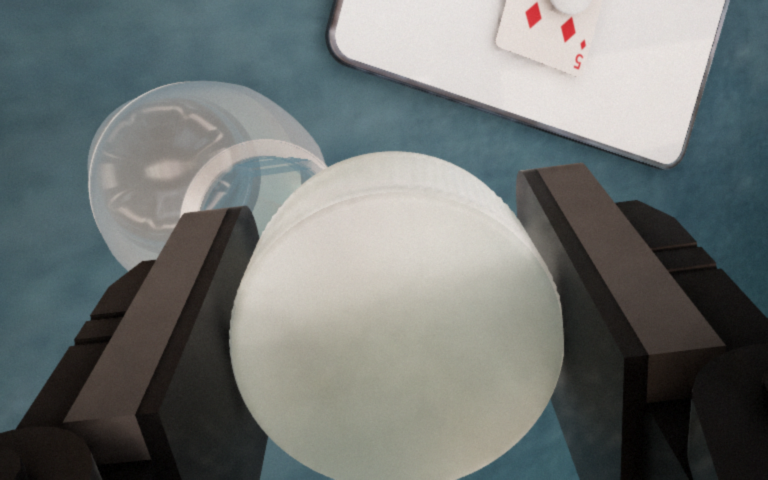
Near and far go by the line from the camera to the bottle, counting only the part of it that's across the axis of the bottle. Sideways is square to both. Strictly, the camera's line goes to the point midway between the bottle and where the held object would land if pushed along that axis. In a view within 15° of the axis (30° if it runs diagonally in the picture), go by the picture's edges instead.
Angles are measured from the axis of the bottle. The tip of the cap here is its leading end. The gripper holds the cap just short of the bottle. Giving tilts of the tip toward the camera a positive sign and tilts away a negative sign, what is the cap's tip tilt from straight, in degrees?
-13°
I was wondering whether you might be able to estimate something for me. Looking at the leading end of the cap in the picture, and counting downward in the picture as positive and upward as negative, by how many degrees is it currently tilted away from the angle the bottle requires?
-19°
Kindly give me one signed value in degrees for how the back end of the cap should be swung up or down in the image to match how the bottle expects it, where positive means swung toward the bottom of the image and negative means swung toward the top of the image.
-19°
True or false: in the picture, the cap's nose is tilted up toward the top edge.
True
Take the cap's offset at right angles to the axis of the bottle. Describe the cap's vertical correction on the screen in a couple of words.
Move it down
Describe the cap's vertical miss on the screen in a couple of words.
Too far up
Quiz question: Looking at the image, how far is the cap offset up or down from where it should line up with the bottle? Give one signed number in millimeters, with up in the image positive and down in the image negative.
+1.1 mm
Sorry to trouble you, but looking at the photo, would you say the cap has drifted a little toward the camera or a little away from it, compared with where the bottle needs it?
away
